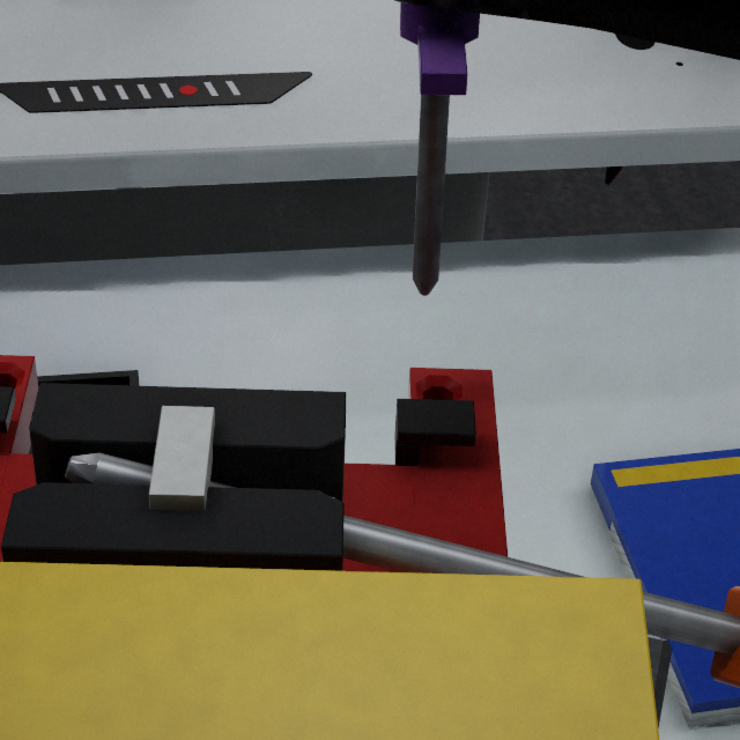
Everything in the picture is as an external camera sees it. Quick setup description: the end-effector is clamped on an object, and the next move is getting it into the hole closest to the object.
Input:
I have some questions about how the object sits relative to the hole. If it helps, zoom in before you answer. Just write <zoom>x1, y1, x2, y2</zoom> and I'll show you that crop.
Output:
<zoom>310, 180, 570, 440</zoom>
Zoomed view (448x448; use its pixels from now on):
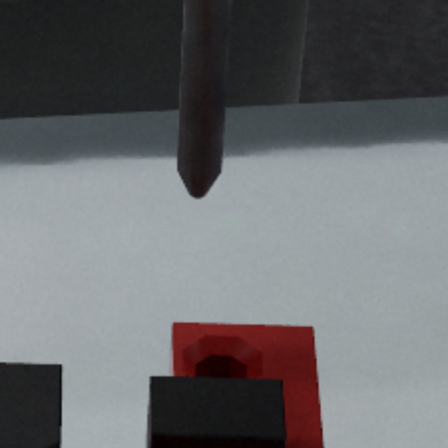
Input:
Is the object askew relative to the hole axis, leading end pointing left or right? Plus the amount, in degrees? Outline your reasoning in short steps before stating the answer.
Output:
Leading end at (197, 195)
30 mm back along its center line: (207, 11)
If it were straight, that would be at (211, 11)
The difference has a component of 4.2 px left
At about 7.74 px/mm, that's 4.2 / 7.74 = 0.5 mm
Its top leans asin(0.5 / 30) = 1° that way, so its leading end points right
So: right, 1°
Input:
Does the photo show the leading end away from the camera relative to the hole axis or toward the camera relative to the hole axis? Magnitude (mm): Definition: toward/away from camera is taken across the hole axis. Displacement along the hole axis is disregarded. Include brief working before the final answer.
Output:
Leading end at (197, 195), hole at (222, 361)
Gap along the axis ≈ 28.2 mm
Pushed straight in, it lands at (185, 351)
Its miss has a component of 7.6 px away from the camera
Scale that way ≈ 4.6 px/mm
Offset = 7.6 / 4.6 = 1.7 mm
So: away, 1.7 mm
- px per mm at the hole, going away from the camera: 4.6
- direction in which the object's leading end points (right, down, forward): [-0.02, 0.76, 0.65]
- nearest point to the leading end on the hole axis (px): (236, 205)
